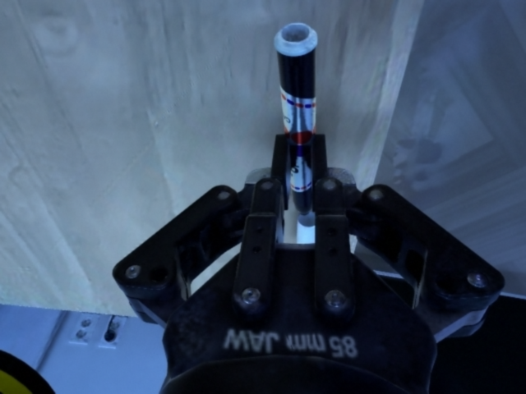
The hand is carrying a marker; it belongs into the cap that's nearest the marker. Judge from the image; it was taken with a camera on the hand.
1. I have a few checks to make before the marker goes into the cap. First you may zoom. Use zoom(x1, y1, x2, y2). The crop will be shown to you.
zoom(250, 160, 350, 260)
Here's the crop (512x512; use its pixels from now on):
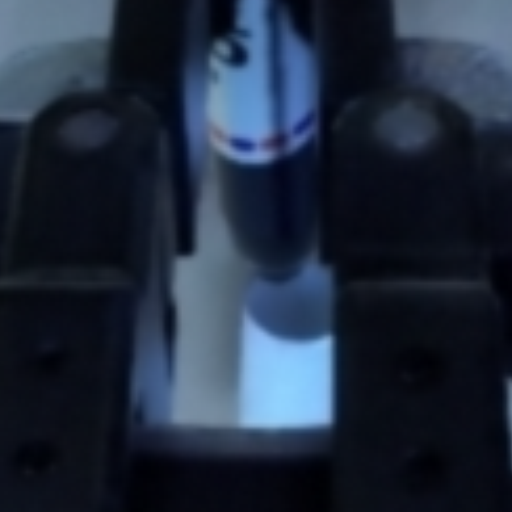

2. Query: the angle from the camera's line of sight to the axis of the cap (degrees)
42 degrees

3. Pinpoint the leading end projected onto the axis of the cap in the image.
(298, 293)

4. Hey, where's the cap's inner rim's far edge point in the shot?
(300, 263)

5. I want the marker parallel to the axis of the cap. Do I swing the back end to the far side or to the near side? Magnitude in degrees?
Far side, 14 degrees

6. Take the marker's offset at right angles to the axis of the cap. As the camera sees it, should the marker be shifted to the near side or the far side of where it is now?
the near side

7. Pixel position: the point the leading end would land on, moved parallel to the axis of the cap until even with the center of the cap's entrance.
(277, 287)

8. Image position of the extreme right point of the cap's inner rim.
(350, 306)

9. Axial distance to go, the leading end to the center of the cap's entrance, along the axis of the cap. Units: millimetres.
1.7 mm

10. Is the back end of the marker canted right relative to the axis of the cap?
No

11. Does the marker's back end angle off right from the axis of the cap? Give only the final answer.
No

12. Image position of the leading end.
(278, 279)

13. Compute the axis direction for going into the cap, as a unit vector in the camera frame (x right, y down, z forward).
[0.03, 0.71, 0.71]

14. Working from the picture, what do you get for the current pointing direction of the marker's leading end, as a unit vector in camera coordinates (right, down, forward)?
[0.12, 0.52, 0.85]

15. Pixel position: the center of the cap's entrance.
(297, 301)

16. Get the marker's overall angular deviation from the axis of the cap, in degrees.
14 degrees
